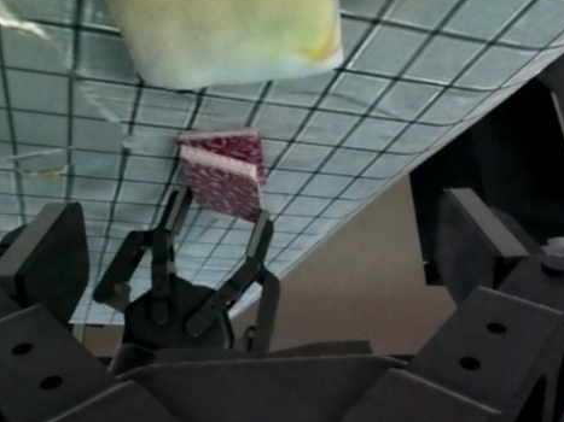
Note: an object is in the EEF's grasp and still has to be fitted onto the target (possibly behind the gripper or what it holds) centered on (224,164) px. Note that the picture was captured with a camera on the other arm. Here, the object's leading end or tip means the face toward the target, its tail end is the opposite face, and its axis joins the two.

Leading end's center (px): (225, 181)
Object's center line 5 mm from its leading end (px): (222, 187)
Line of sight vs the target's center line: 64 degrees
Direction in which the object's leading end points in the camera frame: [0.31, -0.84, 0.45]
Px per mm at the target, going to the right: 1.3
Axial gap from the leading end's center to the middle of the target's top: 14 mm
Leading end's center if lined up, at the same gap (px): (224, 181)
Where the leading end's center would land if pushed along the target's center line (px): (225, 164)

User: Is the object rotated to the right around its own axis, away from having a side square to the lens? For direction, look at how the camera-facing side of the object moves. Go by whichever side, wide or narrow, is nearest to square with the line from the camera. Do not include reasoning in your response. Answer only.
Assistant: No

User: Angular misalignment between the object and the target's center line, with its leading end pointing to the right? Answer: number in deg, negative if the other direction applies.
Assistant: 21

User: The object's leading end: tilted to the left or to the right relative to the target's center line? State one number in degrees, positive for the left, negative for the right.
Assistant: -21
